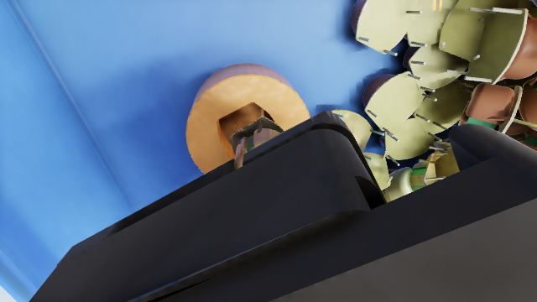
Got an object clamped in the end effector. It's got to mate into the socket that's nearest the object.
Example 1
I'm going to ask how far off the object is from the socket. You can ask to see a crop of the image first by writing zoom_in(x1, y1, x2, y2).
zoom_in(180, 40, 360, 220)
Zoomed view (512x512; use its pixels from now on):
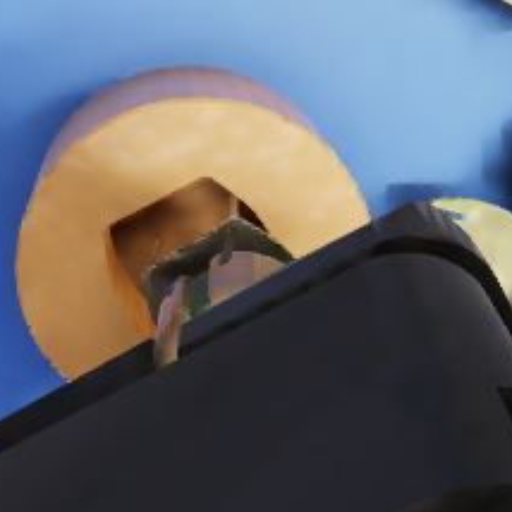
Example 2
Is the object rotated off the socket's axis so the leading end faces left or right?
right
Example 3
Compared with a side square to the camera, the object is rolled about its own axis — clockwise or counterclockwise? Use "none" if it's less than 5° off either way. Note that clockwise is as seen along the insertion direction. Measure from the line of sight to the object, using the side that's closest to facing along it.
counterclockwise
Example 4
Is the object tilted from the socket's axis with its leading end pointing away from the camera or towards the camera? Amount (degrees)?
towards, 2°
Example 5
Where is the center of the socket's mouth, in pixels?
[200, 279]
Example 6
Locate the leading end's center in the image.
[239, 280]
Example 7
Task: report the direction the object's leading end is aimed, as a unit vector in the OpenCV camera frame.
[-0.02, -0.50, 0.87]
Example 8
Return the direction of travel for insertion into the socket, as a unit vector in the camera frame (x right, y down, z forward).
[-0.12, -0.45, 0.88]
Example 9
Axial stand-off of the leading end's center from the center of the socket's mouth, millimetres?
1.4 mm
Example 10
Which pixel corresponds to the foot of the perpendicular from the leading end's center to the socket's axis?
[200, 283]
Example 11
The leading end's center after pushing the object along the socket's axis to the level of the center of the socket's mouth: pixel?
[238, 277]
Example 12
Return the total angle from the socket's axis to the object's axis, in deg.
6°
